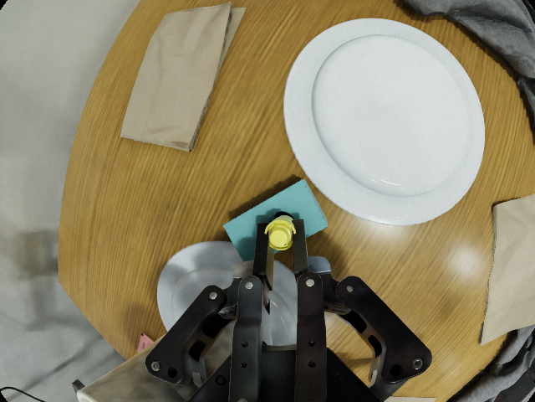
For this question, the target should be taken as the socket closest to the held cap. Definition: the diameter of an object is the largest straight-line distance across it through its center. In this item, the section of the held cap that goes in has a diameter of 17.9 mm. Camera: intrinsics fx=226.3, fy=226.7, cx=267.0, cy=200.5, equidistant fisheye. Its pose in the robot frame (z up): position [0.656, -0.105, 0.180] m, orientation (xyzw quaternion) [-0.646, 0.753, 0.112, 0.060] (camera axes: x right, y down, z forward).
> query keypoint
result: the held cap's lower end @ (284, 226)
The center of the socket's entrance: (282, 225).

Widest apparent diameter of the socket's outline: 28 px
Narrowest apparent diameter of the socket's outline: 27 px
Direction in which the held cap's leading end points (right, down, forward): [0.20, -0.14, 0.97]
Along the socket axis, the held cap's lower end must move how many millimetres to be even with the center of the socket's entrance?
Can't tell exactly at this size: roughly 0 to 10 mm. A closer look would help.
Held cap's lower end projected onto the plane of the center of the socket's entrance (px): (285, 225)
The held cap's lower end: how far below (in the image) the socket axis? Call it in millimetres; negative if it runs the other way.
0
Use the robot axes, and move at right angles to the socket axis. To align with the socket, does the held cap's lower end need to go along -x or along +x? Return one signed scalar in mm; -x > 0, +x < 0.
-1
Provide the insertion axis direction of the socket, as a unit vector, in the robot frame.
[0.00, 0.00, -1.00]
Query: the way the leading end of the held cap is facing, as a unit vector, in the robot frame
[0.05, 0.03, -1.00]
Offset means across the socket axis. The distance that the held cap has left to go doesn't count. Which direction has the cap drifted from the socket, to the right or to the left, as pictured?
It has drifted to the right.
